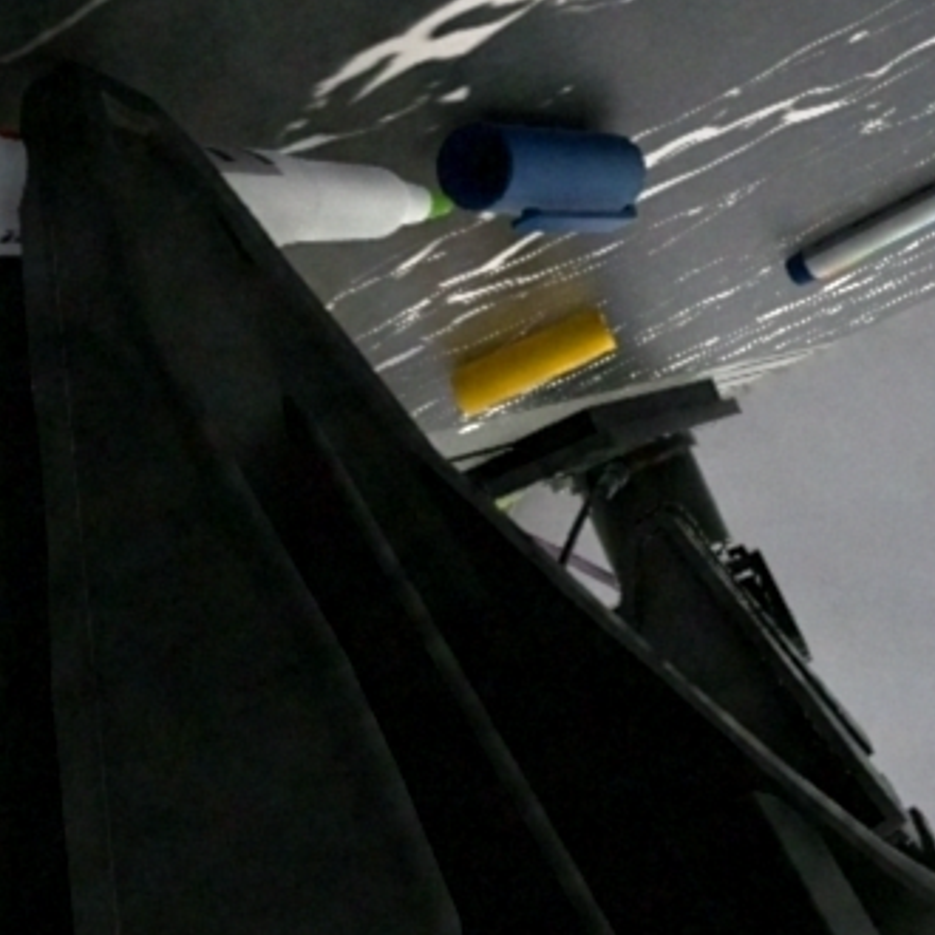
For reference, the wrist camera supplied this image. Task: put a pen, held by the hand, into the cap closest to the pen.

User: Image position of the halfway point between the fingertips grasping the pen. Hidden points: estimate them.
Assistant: (141, 195)

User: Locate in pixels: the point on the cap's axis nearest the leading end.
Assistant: (465, 166)

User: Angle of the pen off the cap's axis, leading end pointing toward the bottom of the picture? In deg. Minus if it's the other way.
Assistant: 0

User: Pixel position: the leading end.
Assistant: (449, 204)

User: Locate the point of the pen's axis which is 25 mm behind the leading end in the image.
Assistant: (334, 201)

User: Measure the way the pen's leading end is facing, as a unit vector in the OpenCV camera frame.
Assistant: [0.55, 0.02, 0.83]

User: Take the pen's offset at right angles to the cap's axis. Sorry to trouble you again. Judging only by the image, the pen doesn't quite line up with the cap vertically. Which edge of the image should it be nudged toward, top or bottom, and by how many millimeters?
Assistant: Top, 5 mm

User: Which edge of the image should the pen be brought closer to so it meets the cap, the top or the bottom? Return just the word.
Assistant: top

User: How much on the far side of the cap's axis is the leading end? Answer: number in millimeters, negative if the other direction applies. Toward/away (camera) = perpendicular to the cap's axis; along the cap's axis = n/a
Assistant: 2

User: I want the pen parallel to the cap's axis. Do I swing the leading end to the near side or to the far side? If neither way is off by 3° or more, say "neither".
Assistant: neither

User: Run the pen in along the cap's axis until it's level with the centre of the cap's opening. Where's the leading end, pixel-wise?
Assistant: (458, 204)

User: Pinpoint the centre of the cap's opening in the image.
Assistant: (474, 167)

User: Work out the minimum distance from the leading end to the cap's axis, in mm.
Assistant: 5
